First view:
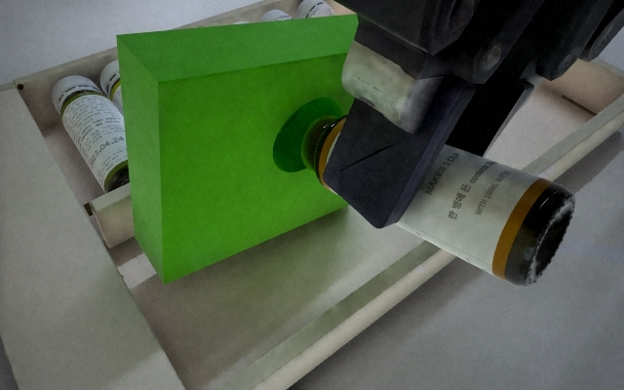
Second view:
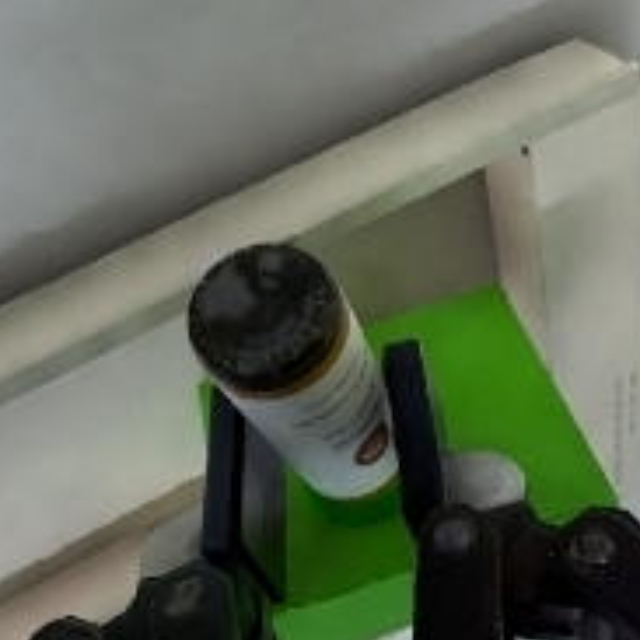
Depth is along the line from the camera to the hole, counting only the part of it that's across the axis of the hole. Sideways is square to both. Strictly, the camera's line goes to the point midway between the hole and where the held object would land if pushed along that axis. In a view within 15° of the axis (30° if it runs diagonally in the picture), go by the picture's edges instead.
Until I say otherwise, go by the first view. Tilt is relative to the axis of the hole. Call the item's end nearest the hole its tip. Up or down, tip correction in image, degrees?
Up 14°
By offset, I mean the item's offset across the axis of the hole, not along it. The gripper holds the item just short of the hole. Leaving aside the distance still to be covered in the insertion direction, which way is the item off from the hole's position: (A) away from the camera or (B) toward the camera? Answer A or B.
B
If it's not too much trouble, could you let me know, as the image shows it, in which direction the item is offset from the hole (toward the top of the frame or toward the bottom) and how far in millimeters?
Toward the top of the frame, 1.2 mm
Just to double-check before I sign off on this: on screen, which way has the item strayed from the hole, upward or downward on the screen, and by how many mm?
Upward, 1.2 mm
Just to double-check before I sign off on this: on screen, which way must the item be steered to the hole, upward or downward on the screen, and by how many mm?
Downward, 1.2 mm
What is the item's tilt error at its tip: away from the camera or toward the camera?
The tip is off by 8° away from the camera.
